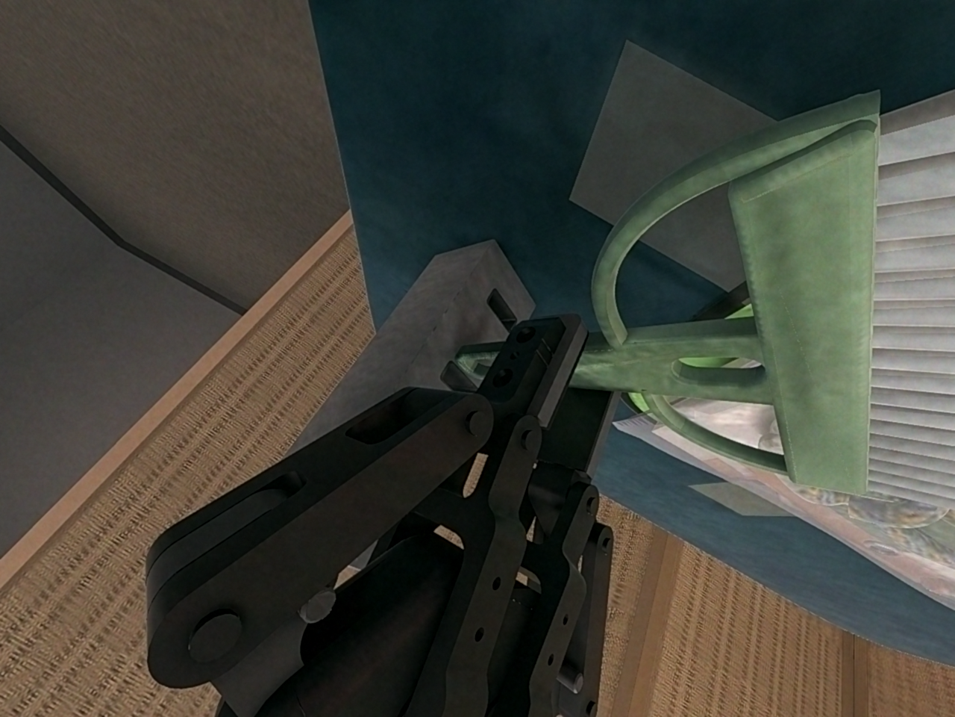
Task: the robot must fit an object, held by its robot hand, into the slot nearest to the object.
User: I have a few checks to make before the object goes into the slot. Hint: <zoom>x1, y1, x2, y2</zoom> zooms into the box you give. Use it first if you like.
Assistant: <zoom>380, 280, 540, 440</zoom>
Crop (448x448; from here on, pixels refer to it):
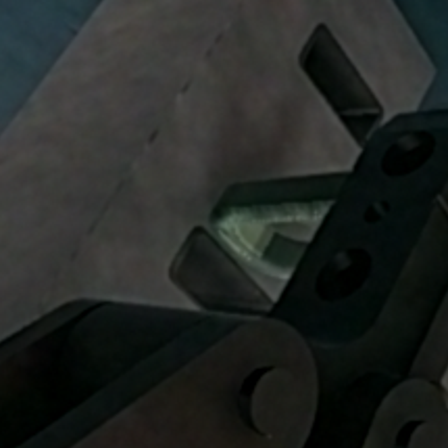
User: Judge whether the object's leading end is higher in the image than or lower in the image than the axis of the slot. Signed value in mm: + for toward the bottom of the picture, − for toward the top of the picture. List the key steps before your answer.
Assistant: Leading end at (228, 228), slot at (225, 292)
Gap along the axis ≈ 0.2 mm
Pushed straight in, it lands at (227, 228)
Its miss has a component of 63.9 px toward the top of the picture
Scale that way ≈ 5.99 px/mm
Offset = 63.9 / 5.99 = 10.7 mm
Answer: -10.7
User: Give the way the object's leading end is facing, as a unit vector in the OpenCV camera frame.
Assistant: [-0.70, -0.01, 0.71]
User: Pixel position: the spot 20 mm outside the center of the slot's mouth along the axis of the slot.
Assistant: (314, 303)
